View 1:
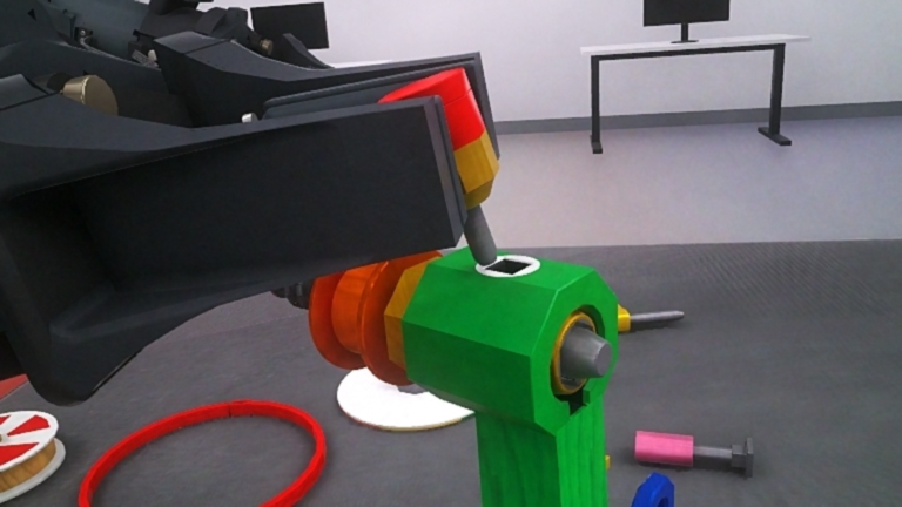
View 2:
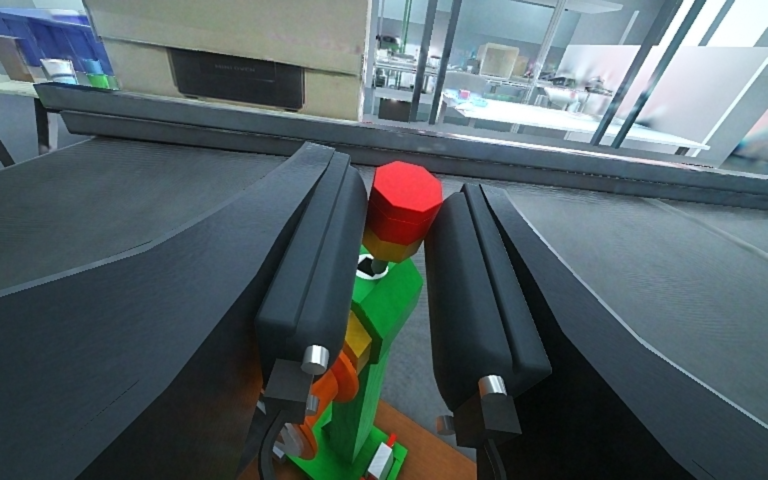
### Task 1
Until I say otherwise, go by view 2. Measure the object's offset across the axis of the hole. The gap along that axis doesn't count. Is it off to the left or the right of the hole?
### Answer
right
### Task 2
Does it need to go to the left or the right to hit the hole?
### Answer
left
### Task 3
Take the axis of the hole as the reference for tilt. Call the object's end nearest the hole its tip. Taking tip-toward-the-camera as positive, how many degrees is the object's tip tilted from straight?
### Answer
-16 degrees
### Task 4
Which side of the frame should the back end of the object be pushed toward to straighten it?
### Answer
Left
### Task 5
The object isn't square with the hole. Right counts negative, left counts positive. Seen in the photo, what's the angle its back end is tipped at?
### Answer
-6°
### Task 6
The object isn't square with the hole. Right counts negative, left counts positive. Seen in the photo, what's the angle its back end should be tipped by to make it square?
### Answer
6°
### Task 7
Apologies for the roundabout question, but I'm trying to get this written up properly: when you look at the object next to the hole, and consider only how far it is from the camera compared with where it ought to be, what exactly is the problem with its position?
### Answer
It's too close to the camera
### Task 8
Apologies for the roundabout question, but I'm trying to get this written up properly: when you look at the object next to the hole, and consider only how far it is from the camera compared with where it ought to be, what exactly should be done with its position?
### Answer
Move it farther from the camera
